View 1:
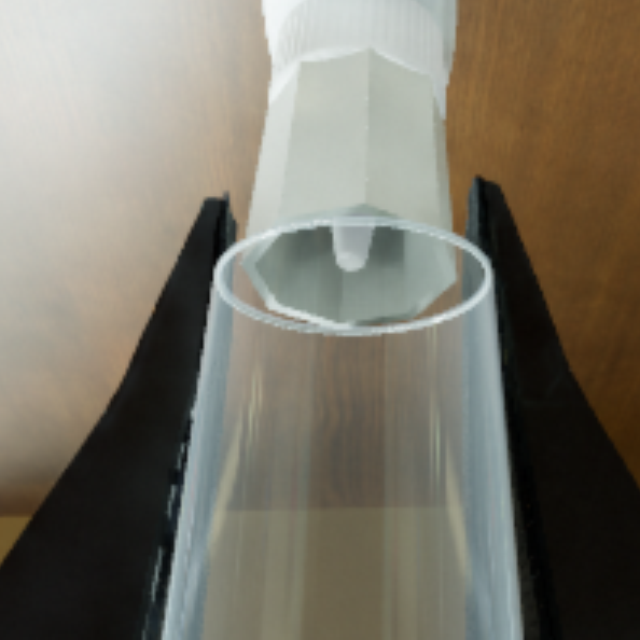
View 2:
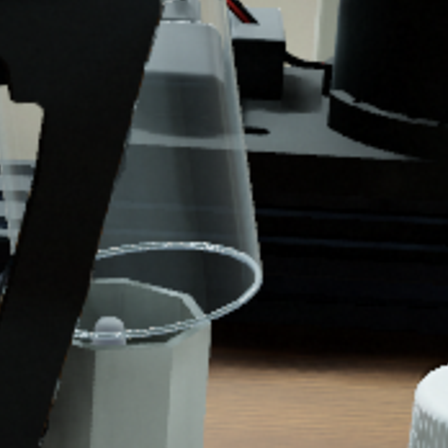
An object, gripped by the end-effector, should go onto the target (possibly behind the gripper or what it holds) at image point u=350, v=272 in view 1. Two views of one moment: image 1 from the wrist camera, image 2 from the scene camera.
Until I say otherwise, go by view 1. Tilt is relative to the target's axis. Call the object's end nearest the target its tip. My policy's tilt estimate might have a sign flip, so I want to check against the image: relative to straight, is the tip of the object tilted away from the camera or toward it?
The tip is tilted toward the camera.

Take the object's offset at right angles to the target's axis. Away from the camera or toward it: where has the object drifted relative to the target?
Toward it

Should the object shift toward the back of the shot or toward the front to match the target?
Toward the back

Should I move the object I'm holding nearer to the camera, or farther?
I should move it farther.
